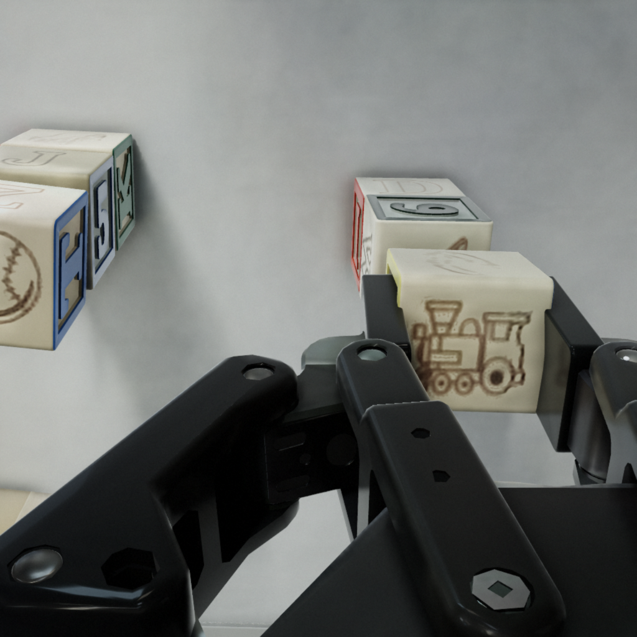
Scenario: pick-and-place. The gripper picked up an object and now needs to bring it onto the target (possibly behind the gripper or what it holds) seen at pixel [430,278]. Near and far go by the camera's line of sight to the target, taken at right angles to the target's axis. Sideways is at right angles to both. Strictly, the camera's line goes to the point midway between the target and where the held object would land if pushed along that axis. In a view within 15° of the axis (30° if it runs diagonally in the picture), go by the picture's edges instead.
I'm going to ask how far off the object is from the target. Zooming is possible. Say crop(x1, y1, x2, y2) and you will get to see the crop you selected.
crop(330, 180, 550, 400)
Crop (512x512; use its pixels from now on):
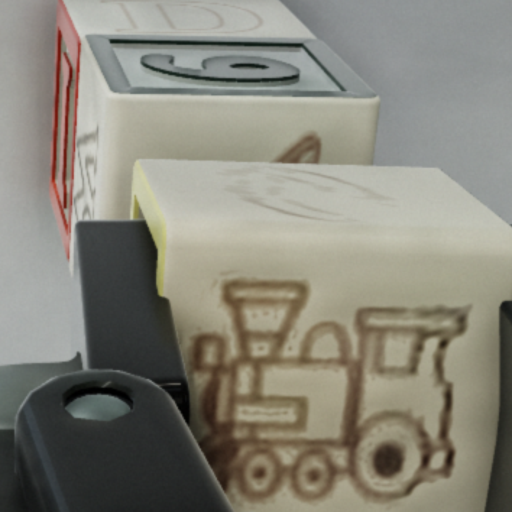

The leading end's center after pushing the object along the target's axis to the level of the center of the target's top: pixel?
(237, 232)

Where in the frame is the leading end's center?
(274, 298)

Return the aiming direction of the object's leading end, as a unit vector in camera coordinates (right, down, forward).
[0.00, -0.28, 0.96]

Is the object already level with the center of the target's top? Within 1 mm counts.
no

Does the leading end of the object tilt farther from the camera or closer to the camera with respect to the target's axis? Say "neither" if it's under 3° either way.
farther

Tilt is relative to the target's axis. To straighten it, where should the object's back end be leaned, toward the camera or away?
It should be leaned away from the camera.

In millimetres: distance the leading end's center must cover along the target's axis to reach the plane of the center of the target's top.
20.2 mm

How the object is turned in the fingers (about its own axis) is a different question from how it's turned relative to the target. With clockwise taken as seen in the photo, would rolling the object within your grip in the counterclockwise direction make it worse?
No

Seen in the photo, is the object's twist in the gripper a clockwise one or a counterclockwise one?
It's a clockwise twist.

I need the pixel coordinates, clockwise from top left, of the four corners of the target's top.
(108, 92), (385, 97), (353, 359), (92, 356)

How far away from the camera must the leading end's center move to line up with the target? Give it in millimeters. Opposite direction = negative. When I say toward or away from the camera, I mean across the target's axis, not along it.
-0.3

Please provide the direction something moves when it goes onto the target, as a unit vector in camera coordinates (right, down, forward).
[-0.05, -0.37, 0.93]

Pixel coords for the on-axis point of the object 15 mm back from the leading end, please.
(301, 343)

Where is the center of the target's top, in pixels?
(235, 230)
